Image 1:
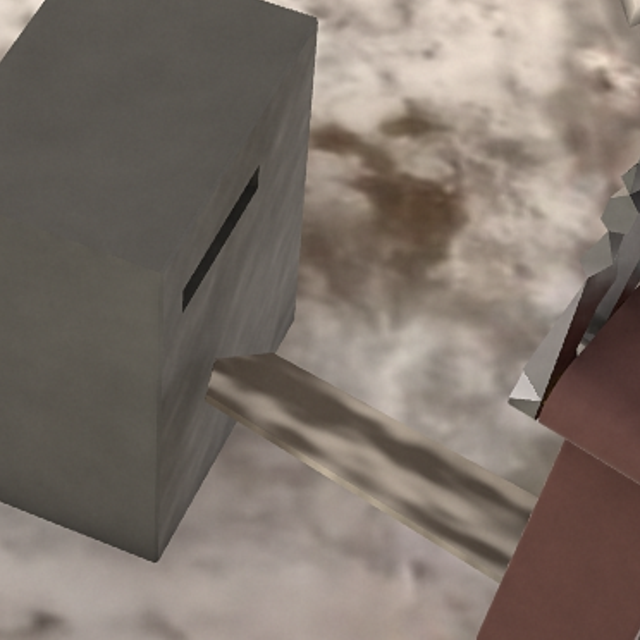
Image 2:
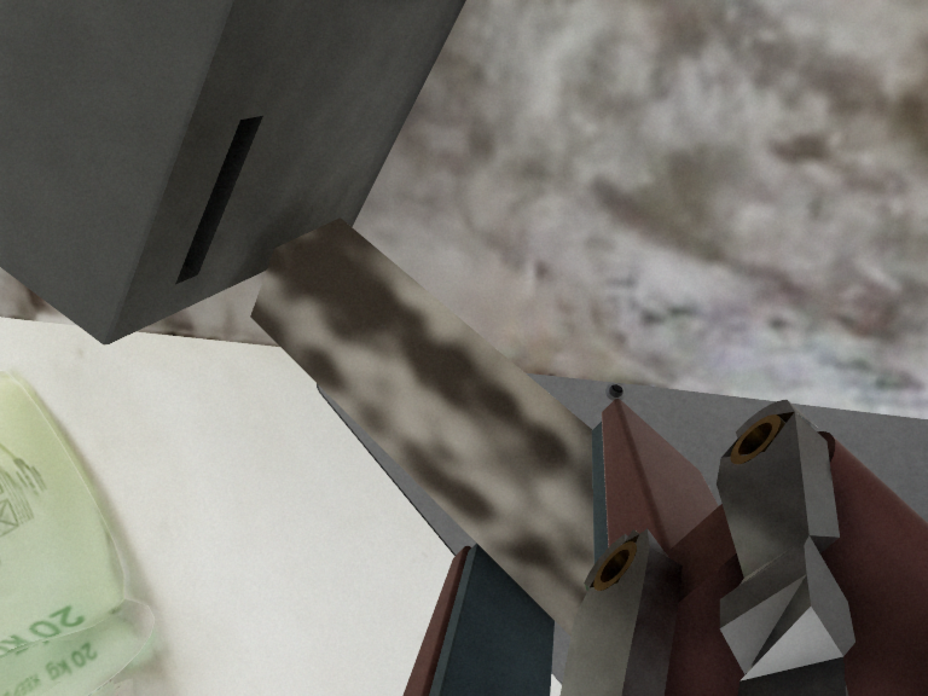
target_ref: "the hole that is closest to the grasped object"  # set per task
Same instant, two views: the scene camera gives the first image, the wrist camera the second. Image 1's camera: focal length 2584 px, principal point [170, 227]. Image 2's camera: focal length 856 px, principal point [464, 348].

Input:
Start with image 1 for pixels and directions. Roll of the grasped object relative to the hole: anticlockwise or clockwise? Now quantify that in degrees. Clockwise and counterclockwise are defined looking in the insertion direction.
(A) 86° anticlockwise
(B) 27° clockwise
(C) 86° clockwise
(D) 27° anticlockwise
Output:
B
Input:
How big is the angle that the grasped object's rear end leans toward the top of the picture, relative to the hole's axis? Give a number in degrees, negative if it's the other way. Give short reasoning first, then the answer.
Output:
Leading end at [214, 361]
50 mm back along its center line: [473, 512]
If it were straight, that would be at [498, 466]
The difference has a component of 50.5 px toward the bottom of the picture
At about 6.25 px/mm, that's 50.5 / 6.25 = 8.1 mm
Its rear end leans asin(8.1 / 50) = 9° that way, so its leading end points toward the top of the picture
Final answer: -9
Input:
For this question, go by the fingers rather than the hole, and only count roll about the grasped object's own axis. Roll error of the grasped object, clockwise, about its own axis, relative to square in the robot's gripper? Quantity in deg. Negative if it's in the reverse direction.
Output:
15
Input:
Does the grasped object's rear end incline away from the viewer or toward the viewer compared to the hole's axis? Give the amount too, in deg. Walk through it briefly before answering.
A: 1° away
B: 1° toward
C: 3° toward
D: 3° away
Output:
If it were straight, the grasped object would be seen about 76° from end-on
It's seen about 73° from end-on
Its rear end leans 76 - 73 = 3° toward the viewer, so its leading end points away from the viewer
Final answer: C
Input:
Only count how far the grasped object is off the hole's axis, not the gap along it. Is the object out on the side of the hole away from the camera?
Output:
Yes
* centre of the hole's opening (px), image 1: [221, 237]
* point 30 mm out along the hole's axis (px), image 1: [391, 298]
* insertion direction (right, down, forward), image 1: [-0.91, -0.32, 0.27]
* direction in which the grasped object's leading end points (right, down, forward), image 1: [-0.82, -0.46, 0.33]
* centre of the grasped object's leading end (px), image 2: [275, 248]
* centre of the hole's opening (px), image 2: [217, 203]
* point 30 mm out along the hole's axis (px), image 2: [371, 314]
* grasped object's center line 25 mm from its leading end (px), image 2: [378, 343]
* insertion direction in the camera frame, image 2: [-0.81, -0.58, 0.10]
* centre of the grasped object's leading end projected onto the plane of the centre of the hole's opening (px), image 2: [256, 235]
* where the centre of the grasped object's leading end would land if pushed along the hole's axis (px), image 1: [191, 353]
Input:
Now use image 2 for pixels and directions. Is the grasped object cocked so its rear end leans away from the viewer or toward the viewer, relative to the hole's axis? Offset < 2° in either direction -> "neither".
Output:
away
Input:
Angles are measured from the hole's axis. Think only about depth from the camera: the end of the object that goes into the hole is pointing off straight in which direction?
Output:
Toward the camera
